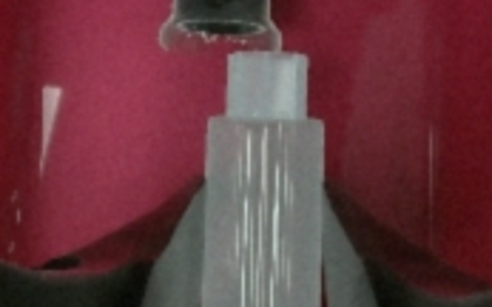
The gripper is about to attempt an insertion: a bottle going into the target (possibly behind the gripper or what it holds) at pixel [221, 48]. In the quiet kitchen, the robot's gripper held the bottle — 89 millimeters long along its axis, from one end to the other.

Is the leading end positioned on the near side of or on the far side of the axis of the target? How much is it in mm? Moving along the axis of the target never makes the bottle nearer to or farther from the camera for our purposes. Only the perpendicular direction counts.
Unclear from this view: somewhere between 10.0 mm to the near side and 18.0 mm to the far side. I'd look again from closer, or from another side.
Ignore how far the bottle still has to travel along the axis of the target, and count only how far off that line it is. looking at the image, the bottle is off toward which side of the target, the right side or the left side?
the right side
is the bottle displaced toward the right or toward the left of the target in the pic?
toward the right
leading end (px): (267, 55)
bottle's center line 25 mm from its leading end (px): (265, 136)
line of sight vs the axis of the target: 83.1°
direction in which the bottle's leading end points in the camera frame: [0.03, -1.00, 0.05]
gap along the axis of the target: 2.1 mm
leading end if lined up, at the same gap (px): (220, 55)
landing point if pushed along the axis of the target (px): (268, 49)
